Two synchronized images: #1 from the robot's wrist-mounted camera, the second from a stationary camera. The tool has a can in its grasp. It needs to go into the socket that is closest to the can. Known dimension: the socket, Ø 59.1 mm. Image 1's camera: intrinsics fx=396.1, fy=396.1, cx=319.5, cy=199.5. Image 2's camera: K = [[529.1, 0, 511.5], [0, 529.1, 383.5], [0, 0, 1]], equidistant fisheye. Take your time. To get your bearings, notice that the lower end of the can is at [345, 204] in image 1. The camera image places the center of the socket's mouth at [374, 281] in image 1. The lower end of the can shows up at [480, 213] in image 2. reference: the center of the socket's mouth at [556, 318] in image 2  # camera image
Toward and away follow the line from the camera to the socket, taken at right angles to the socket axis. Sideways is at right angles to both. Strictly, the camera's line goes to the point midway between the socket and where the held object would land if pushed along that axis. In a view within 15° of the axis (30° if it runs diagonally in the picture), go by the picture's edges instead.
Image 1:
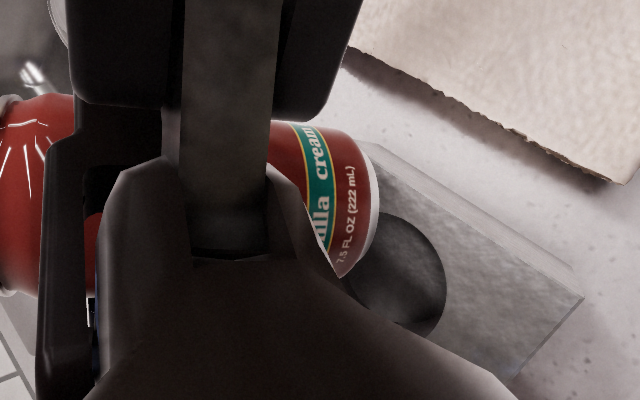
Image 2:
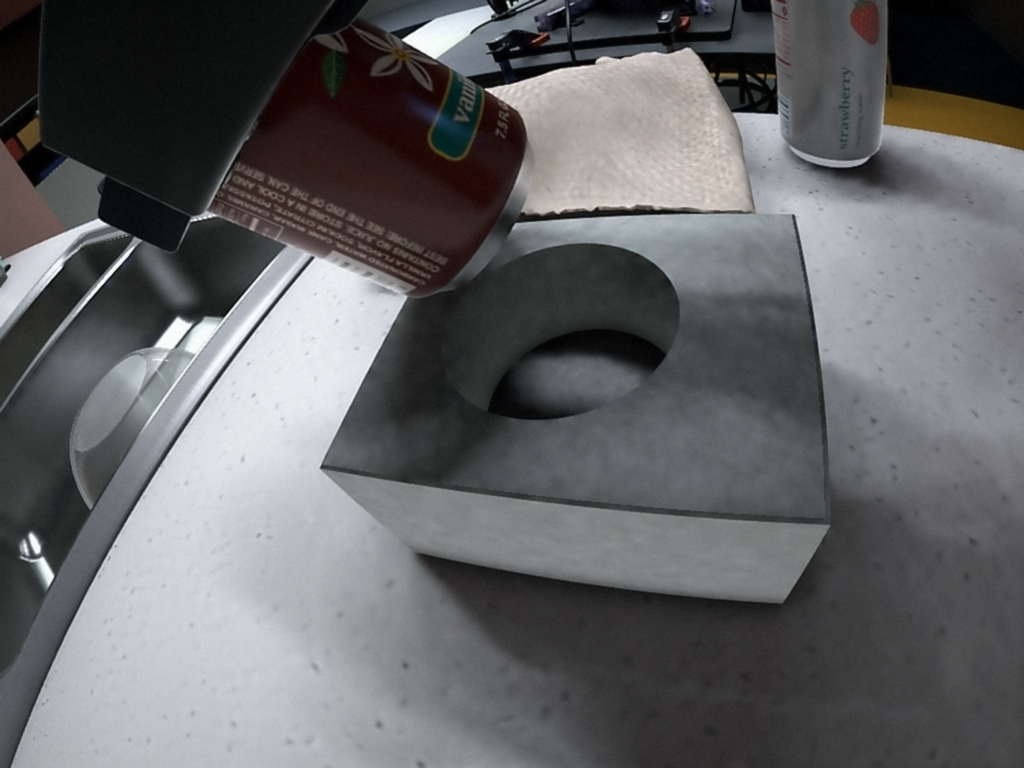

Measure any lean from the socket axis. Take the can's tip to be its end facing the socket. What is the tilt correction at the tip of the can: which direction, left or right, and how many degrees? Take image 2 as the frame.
Left, 36°
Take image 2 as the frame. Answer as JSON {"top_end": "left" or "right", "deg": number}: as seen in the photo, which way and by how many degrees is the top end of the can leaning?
{"top_end": "left", "deg": 36}
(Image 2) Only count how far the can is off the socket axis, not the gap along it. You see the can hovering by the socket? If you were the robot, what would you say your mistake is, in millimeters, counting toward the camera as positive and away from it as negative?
-32.6 mm
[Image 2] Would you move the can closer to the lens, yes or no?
Yes
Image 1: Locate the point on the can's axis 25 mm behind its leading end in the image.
[285, 203]
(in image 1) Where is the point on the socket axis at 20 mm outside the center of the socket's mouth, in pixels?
[355, 293]
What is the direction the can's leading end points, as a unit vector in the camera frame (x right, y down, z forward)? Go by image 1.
[0.90, 0.03, 0.44]
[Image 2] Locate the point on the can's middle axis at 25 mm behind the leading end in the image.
[400, 170]
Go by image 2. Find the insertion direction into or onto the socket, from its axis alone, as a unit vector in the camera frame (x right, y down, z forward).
[0.29, 0.61, 0.74]
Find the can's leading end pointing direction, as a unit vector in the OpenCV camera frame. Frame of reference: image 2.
[0.78, 0.31, 0.54]
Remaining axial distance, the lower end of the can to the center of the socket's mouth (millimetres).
15.8 mm
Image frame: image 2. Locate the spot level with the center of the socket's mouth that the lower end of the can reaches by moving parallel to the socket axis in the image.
[498, 257]
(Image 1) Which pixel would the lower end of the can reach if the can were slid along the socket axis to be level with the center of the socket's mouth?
[361, 202]
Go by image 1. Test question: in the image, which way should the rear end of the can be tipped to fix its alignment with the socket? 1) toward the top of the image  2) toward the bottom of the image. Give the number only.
2
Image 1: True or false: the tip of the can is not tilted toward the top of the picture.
True
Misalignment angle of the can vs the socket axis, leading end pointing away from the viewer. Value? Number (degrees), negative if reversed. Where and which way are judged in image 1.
-32
